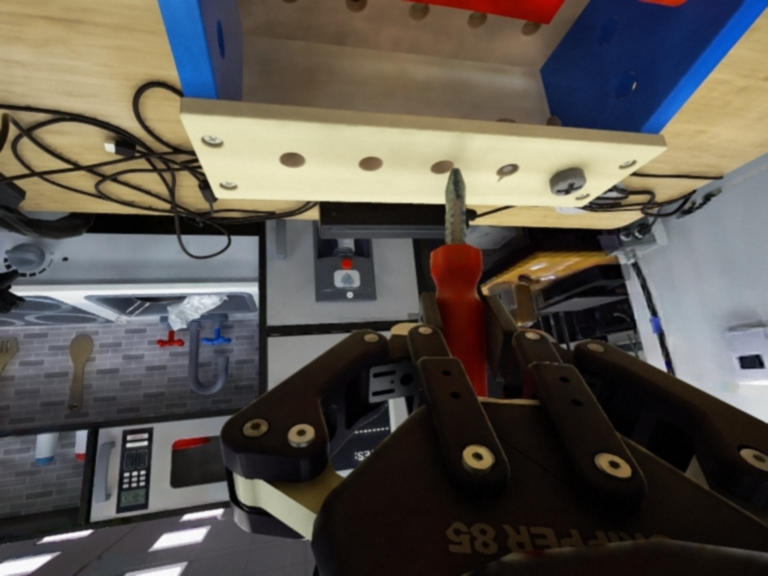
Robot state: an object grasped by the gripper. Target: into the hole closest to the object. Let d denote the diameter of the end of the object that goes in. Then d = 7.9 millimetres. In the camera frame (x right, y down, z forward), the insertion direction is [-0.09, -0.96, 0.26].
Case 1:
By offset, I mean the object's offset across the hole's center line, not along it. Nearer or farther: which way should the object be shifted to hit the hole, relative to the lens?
Farther
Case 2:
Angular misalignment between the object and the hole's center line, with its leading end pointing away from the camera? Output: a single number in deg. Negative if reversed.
+8.5
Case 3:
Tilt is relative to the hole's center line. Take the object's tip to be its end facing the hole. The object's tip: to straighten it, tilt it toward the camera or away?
Toward, by 8.5°.
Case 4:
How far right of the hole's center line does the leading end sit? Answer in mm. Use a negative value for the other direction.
+7
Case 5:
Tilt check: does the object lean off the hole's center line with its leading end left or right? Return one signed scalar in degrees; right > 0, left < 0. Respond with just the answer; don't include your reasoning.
+6.8
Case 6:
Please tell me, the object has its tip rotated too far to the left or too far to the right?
Too far to the right.
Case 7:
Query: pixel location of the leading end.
(455, 169)
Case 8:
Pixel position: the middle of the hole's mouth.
(442, 167)
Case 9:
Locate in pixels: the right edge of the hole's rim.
(453, 165)
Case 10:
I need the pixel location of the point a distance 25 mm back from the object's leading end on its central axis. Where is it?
(455, 208)
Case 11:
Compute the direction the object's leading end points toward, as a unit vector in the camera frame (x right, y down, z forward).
[0.07, -0.93, 0.37]
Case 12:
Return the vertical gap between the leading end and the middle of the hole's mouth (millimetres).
4
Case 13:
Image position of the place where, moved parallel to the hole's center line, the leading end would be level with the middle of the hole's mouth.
(454, 163)
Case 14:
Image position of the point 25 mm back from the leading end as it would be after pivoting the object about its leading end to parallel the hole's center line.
(461, 211)
